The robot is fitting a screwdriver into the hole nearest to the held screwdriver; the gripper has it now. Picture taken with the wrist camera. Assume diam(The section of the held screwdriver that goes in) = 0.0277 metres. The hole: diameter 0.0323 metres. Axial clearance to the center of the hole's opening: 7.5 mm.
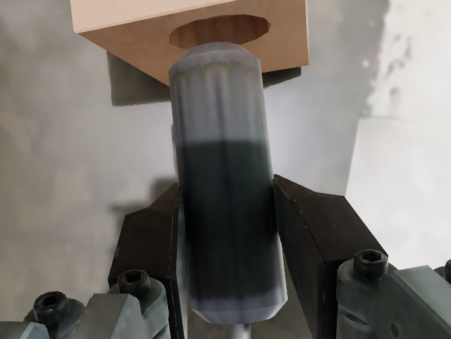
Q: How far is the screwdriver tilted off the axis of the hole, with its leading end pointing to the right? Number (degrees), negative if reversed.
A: 1
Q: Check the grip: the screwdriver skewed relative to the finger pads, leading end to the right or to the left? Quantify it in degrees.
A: 0°
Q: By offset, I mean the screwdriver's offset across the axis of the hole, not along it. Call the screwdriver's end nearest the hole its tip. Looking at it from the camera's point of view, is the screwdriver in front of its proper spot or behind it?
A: front
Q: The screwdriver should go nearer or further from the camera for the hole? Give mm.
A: Further, 5.1 mm.
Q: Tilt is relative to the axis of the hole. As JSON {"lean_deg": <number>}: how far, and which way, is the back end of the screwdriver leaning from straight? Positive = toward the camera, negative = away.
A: {"lean_deg": 7}
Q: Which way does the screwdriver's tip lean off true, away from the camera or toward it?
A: Away
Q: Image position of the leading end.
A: [213, 55]
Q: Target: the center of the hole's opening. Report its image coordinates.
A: [218, 34]
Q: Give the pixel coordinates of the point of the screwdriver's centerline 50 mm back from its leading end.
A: [227, 222]
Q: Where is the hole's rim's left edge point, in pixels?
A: [167, 41]
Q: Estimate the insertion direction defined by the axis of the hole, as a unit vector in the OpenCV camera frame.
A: [-0.10, -0.99, -0.03]
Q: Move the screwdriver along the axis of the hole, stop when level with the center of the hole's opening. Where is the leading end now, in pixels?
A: [210, 29]
